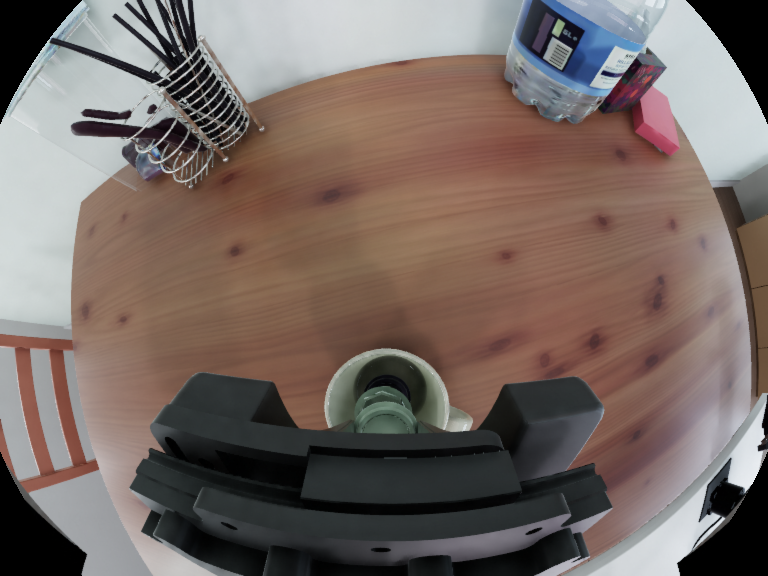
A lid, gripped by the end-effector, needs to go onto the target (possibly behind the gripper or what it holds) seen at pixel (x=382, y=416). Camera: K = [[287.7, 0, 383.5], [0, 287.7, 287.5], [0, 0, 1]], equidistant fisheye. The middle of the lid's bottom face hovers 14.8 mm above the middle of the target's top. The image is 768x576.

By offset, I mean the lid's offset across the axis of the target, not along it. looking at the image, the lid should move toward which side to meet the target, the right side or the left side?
the left side
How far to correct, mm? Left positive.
3 mm
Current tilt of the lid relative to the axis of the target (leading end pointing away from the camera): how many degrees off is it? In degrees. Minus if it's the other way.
0
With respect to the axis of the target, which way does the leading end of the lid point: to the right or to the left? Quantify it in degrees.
3° left
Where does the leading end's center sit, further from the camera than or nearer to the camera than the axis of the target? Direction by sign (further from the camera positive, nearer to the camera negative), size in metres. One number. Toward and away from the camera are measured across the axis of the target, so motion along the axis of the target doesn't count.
0.004
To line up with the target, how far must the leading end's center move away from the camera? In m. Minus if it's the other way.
-0.004
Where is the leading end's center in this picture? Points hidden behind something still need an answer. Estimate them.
(385, 431)
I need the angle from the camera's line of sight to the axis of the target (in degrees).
17
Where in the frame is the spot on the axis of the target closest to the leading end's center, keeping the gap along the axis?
(381, 423)
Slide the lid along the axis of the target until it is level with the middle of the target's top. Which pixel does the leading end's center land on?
(387, 423)
